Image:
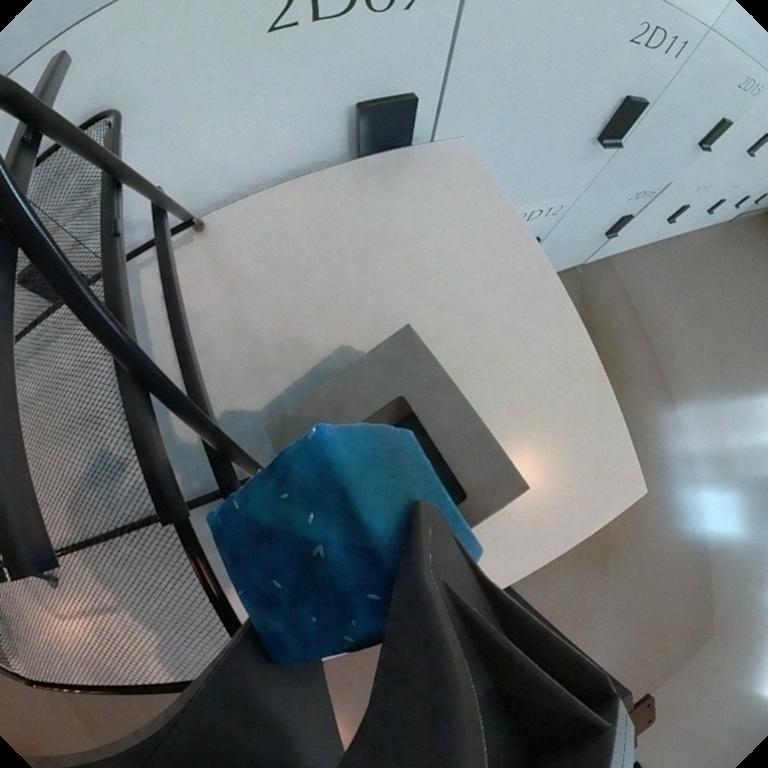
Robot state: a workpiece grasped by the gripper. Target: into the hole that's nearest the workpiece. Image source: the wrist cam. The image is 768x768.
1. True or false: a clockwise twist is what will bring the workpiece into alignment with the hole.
False

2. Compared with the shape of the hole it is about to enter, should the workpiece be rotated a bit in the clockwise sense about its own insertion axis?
No

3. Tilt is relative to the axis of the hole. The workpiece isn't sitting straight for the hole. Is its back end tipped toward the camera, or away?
Away

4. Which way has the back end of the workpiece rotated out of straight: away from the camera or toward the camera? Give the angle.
Away from the camera, 7°

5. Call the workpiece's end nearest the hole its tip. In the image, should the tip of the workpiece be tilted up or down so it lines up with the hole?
down

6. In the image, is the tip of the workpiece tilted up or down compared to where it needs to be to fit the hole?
up

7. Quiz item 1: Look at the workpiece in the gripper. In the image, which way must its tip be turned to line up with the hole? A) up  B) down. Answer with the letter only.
B

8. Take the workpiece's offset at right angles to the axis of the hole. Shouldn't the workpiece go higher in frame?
Yes

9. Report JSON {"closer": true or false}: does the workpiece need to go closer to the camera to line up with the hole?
{"closer": false}

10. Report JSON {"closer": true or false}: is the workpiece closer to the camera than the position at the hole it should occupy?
{"closer": true}
